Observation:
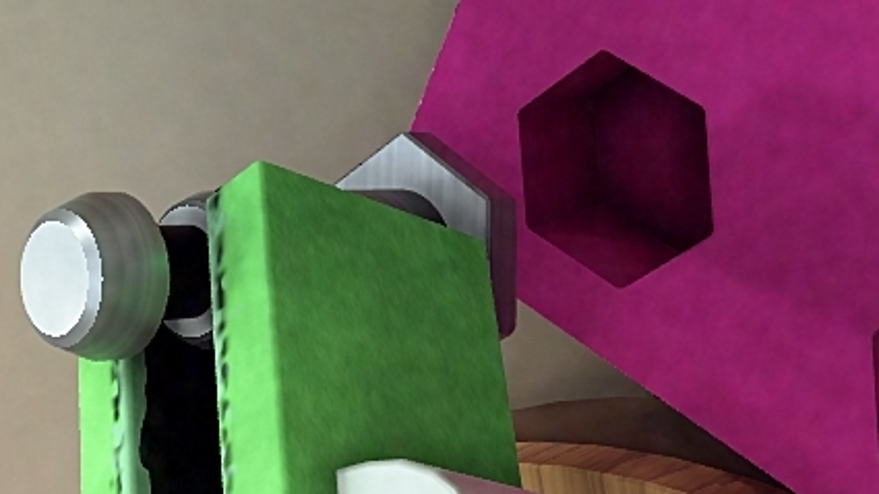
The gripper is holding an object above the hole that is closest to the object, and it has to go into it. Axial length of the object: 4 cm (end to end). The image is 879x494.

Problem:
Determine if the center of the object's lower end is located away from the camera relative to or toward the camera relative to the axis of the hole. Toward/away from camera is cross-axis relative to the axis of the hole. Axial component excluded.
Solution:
away

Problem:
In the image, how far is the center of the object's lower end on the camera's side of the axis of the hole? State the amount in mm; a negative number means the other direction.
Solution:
-5.1

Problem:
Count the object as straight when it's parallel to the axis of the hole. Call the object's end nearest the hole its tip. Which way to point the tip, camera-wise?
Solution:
Away from the camera.
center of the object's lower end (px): [437, 258]
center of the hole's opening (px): [611, 170]
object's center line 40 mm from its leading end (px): [57, 278]
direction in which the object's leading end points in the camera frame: [0.72, 0.03, 0.69]
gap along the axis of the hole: 23.4 mm
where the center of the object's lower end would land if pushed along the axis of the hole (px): [576, 210]
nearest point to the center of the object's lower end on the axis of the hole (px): [474, 213]
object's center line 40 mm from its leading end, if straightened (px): [101, 373]
